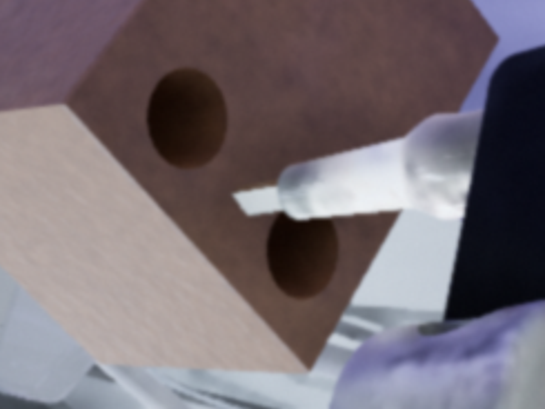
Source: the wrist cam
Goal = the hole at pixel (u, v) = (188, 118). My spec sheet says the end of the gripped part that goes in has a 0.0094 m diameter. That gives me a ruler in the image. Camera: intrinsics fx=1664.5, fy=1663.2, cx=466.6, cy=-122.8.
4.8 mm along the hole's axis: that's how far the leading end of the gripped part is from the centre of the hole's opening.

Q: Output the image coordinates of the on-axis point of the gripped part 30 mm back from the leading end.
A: x=457, y=164

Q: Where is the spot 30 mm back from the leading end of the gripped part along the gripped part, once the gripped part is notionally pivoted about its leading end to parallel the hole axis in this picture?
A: x=464, y=189

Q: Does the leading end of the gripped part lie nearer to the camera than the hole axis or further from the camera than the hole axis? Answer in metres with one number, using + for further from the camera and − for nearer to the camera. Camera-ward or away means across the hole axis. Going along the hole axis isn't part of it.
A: 0.0025

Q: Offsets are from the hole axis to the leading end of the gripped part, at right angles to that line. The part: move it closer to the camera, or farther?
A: Closer

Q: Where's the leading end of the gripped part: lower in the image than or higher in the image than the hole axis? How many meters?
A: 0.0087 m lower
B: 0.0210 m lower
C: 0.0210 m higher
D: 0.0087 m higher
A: A

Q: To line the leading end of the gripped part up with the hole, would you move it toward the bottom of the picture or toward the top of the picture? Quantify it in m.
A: up, 0.0087 m

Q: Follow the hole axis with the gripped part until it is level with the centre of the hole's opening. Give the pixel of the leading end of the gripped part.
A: x=211, y=202

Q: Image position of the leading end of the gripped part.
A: x=242, y=201

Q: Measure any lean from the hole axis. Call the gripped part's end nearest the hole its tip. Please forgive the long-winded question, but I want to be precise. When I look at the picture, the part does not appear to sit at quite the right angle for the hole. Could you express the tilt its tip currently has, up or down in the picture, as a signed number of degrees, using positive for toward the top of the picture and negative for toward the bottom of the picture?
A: -4°

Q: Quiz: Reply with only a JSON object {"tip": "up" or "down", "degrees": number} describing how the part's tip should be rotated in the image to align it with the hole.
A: {"tip": "up", "degrees": 4}

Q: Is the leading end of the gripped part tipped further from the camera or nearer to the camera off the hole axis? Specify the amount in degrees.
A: further, 1°

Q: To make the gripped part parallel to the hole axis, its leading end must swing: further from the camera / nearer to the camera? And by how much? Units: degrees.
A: nearer, 1°

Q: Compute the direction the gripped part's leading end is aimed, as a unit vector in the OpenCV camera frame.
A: [-0.72, 0.23, 0.65]

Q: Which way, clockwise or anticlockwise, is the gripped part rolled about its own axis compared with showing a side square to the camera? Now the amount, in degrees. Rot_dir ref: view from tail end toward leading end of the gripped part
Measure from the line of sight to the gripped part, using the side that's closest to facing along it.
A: anticlockwise, 34°

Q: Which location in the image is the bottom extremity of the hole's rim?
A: x=190, y=169
